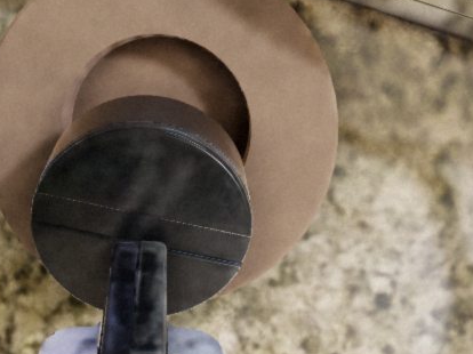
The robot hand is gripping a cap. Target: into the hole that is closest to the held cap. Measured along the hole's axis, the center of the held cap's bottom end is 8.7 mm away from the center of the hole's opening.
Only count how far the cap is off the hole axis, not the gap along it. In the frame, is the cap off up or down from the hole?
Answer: down
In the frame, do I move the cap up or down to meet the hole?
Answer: up
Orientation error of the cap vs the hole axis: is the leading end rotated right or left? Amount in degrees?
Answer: left, 3 degrees
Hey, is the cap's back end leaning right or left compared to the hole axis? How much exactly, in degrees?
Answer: right, 3 degrees
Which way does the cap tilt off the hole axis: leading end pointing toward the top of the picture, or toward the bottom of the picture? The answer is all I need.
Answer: up
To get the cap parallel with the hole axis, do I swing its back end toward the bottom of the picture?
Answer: no
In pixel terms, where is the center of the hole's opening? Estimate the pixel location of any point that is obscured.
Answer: [154, 130]
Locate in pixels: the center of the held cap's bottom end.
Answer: [146, 186]
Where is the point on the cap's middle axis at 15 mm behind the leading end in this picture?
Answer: [142, 215]
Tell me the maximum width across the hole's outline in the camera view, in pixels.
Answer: 192 px
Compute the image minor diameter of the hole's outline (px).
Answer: 189 px
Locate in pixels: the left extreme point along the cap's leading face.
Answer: [47, 187]
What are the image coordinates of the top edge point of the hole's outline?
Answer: [154, 33]
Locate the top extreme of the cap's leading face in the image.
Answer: [143, 93]
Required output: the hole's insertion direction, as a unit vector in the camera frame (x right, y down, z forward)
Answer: [0.07, -0.06, 1.00]
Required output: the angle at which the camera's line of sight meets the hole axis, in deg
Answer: 9 degrees
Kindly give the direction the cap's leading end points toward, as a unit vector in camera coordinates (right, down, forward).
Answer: [0.01, -0.37, 0.93]
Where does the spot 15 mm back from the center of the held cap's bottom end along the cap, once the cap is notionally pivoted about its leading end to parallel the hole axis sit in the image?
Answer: [139, 198]
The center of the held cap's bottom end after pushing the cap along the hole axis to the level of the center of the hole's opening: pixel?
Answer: [150, 180]
